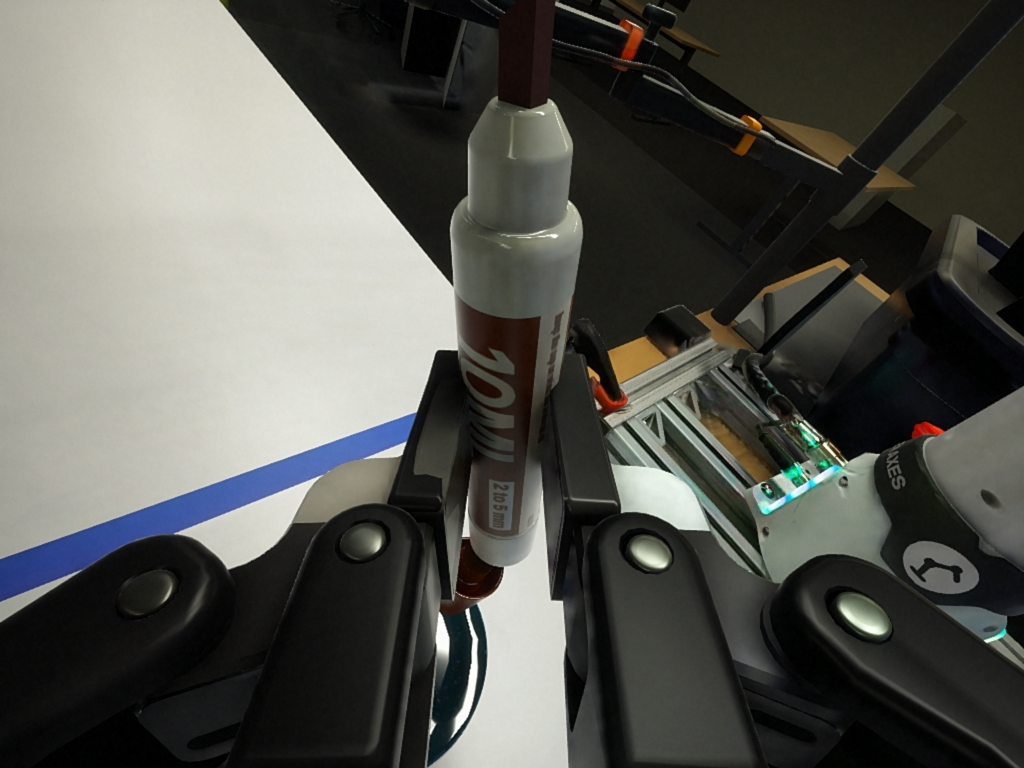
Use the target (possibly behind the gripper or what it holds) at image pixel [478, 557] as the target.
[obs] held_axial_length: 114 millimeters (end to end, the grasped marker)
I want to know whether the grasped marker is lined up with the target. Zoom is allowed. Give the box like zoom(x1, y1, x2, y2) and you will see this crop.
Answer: zoom(450, 440, 630, 620)
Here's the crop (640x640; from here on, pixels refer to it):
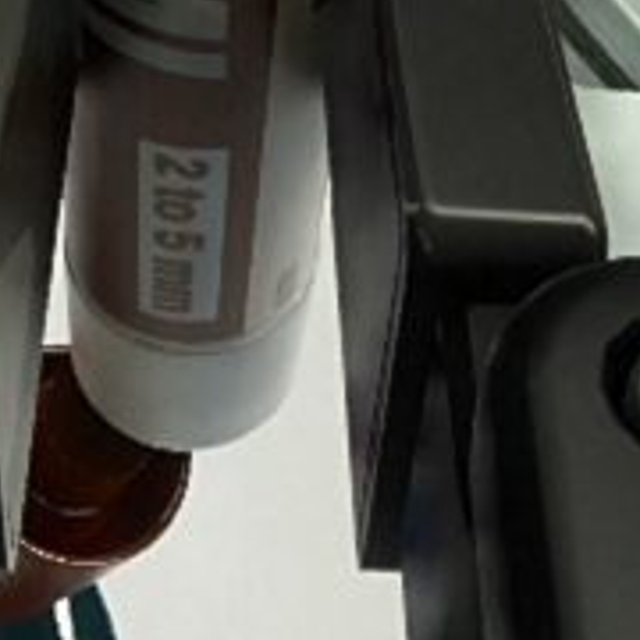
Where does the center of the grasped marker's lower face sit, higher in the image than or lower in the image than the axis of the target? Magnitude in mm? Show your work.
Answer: Leading end at (187, 336), target at (101, 416)
Gap along the axis ≈ 5.1 mm
Pushed straight on, it lands at (164, 362)
Its miss has a component of 63.9 px toward the top of the picture
Scale that way ≈ 12.74 px/mm
Offset = 63.9 / 12.74 = 5.0 mm
So: 5.0 mm higher
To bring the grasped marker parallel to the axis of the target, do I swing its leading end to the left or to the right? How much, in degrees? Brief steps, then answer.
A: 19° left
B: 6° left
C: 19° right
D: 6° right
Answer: Leading end at (187, 336)
30 mm back along its center line: (197, 123)
If it were straight, that would be at (351, 147)
The difference has a component of 147.1 px to the left
At about 14.86 px/mm, that's 147.1 / 14.86 = 9.9 mm
Its back end leans asin(9.9 / 30) = 19° that way, so its leading end points to the right
So: A
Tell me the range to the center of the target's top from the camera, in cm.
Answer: 13.3 cm
